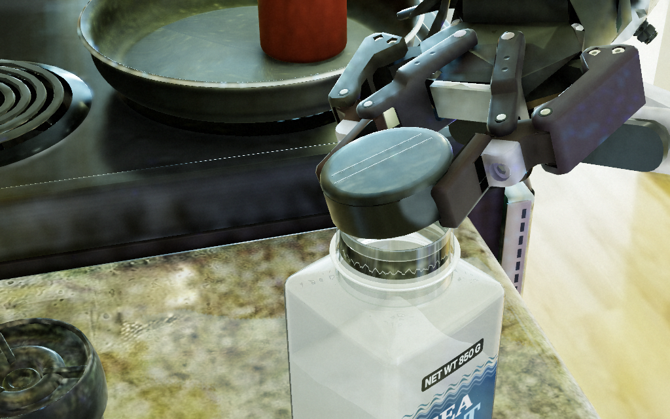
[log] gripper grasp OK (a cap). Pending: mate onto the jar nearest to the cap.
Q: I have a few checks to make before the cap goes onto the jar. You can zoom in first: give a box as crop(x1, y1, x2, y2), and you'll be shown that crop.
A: crop(270, 100, 480, 310)
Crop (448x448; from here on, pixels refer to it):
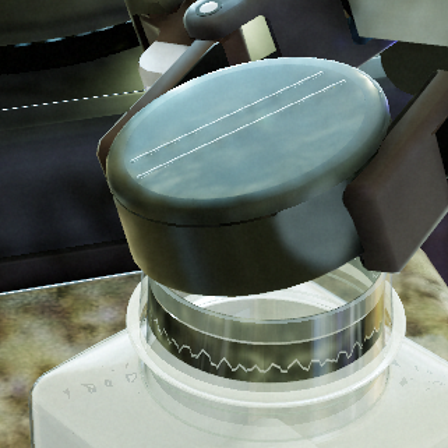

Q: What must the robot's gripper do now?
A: Tilt the cap's tail end 14° to the right, pivoting on its bottom. Then push it straight on.
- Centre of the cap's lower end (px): [266, 213]
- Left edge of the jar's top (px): [142, 247]
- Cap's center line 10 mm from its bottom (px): [255, 170]
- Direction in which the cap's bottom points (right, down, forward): [0.26, 0.81, 0.52]
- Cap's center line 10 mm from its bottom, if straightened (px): [267, 169]
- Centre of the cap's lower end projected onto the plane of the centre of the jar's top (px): [266, 249]
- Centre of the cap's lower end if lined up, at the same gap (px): [267, 213]
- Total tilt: 14°
